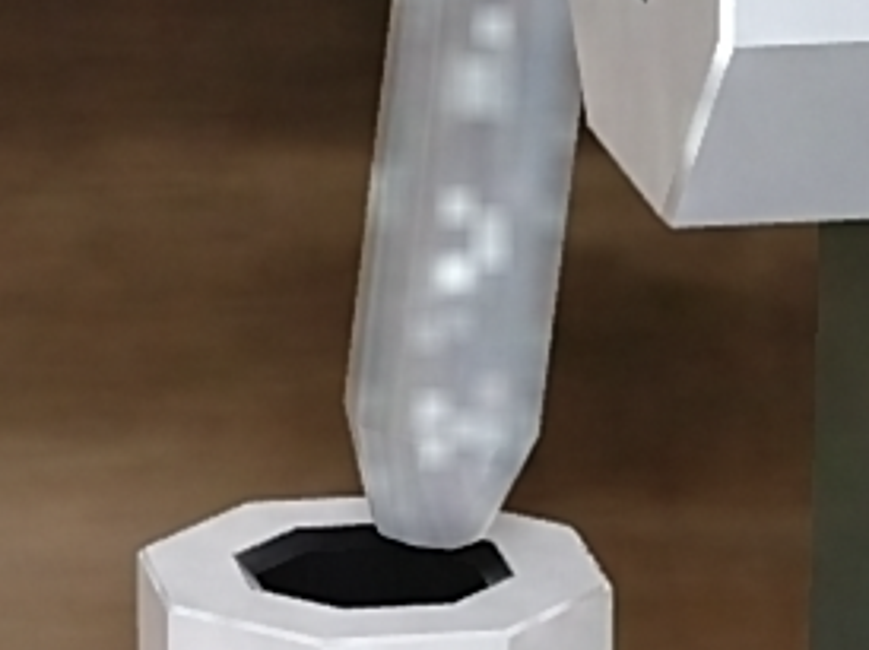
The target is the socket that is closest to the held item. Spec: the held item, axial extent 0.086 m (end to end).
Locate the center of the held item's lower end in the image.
(426, 533)
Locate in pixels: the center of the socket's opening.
(373, 565)
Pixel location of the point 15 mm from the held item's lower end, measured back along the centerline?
(462, 242)
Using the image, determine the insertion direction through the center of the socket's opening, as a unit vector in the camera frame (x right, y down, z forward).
[0.01, 0.95, 0.31]
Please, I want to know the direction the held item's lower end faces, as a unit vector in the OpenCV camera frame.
[-0.10, 0.94, 0.31]
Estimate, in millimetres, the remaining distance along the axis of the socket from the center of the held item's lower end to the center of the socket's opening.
1.7 mm
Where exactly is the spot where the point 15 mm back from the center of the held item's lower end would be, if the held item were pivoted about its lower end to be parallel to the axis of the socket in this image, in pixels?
(429, 240)
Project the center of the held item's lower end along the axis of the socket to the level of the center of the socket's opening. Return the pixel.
(426, 565)
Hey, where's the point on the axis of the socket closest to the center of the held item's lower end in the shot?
(373, 533)
